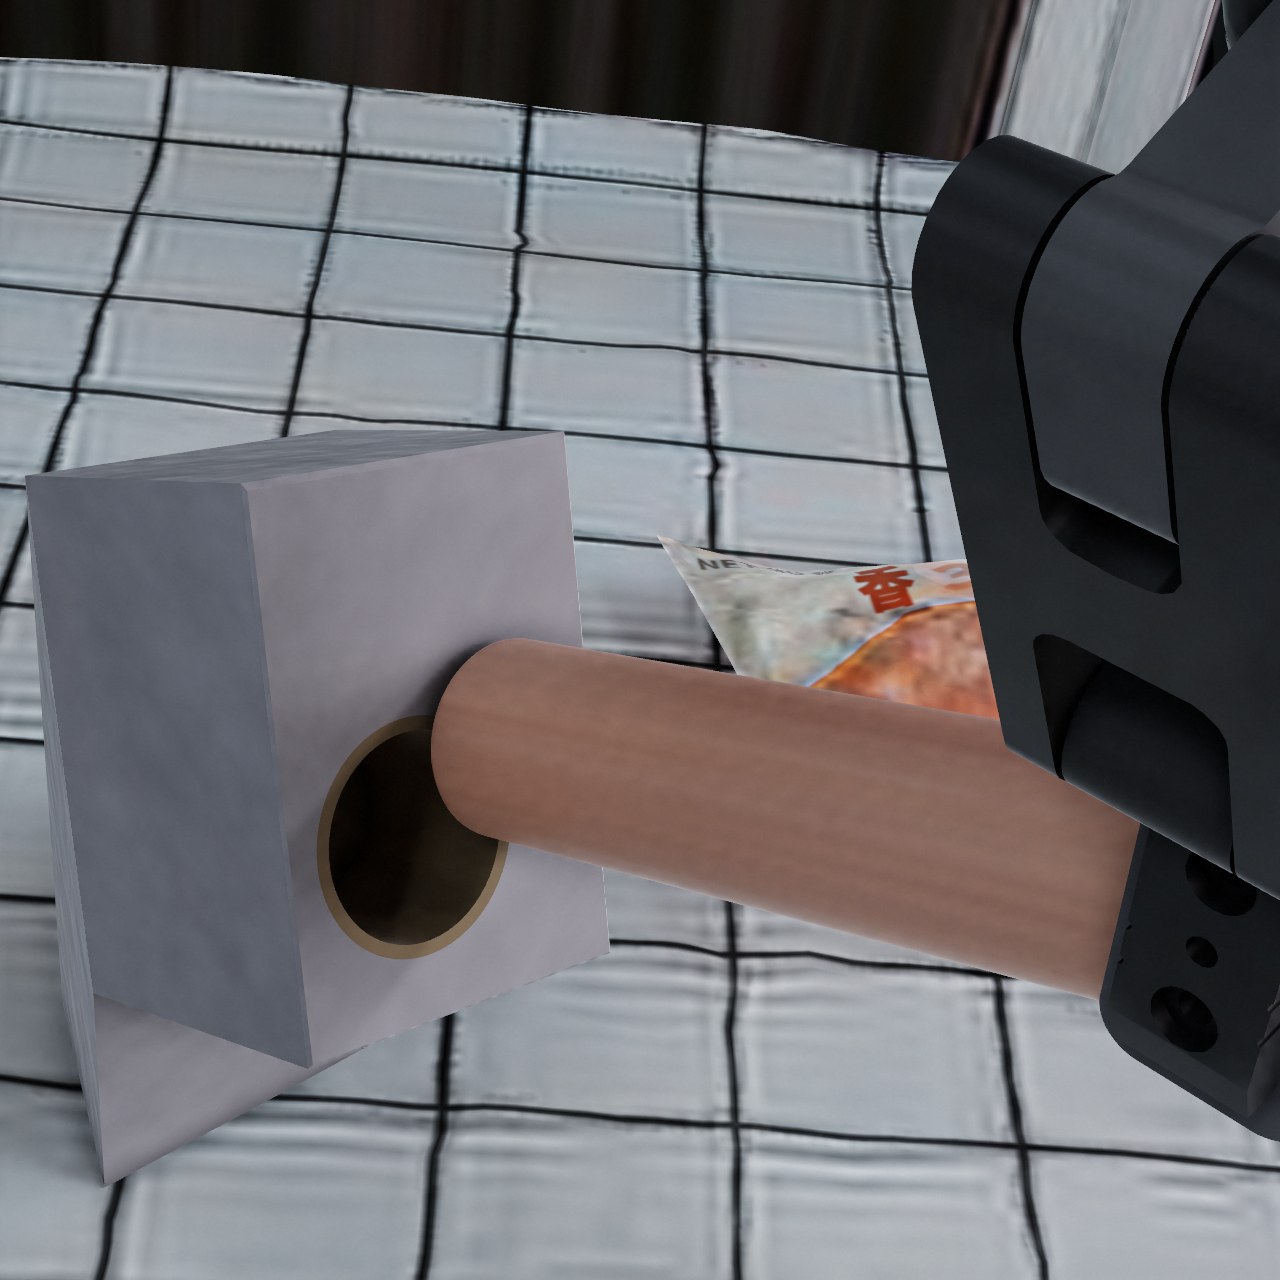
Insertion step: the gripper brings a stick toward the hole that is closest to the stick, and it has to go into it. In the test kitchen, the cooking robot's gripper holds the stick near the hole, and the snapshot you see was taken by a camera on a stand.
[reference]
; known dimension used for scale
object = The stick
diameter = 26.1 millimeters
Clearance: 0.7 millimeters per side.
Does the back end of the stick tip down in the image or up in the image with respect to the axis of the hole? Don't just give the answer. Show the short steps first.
Leading end at x=503, y=736
50 mm back along its center line: x=792, y=799
If it were straight, that would be at x=789, y=780
The difference has a component of 17.7 px down in the image
At about 8.75 px/mm, that's 17.7 / 8.75 = 2.0 mm
Its back end leans asin(2.0 / 50) = 2° that way, so its leading end points up in the image
=> down

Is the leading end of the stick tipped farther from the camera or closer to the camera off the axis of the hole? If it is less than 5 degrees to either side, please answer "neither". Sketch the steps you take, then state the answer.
If it were straight, the stick would be seen about 41° from end-on
It's seen about 43° from end-on
Its back end leans 43 - 41 = 2° farther from the camera, so its leading end points closer to the camera
=> neither

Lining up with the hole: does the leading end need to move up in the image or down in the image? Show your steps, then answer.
Leading end at x=503, y=736, hole at x=417, y=837
Gap along the axis ≈ 1.5 mm
Pushed straight in, it lands at x=495, y=735
Its miss has a component of 114.6 px up in the image
Scale that way ≈ 7.78 px/mm
Offset = 114.6 / 7.78 = 14.7 mm
=> down

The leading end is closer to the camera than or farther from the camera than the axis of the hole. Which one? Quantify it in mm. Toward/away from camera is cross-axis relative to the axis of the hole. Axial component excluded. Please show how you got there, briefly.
Leading end at x=503, y=736, hole at x=417, y=837
Gap along the axis ≈ 1.5 mm
Pushed straight in, it lands at x=495, y=735
Its miss has a component of 58.4 px farther from the camera
Scale that way ≈ 5.93 px/mm
Offset = 58.4 / 5.93 = 9.8 mm
=> 9.8 mm farther

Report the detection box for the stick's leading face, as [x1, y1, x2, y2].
[425, 637, 576, 834]

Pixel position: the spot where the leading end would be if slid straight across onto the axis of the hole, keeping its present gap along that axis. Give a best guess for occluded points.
x=424, y=838
